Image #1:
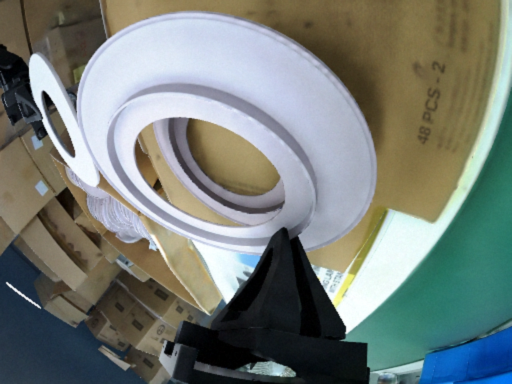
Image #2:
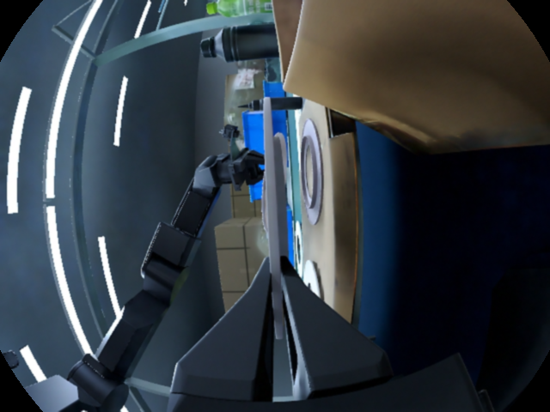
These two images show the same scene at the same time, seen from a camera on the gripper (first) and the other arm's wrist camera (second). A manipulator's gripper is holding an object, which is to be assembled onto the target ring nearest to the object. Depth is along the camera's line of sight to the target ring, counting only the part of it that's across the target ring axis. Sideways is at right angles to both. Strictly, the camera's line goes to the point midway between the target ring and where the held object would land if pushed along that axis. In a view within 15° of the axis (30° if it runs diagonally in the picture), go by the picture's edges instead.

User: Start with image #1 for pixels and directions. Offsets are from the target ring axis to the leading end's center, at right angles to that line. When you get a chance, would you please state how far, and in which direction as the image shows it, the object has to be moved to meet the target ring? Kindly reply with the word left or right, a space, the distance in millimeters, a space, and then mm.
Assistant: left 2.6 mm
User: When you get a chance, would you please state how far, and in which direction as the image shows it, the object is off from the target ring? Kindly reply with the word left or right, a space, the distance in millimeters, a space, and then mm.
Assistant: right 2.6 mm
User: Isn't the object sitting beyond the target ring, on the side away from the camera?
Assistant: No
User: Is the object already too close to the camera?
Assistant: Yes
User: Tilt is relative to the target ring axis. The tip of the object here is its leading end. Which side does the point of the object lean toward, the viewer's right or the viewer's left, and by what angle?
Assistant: The viewer's left, 15°
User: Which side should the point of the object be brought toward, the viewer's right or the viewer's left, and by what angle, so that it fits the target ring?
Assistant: The viewer's right, 15°
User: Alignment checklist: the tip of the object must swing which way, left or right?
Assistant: right
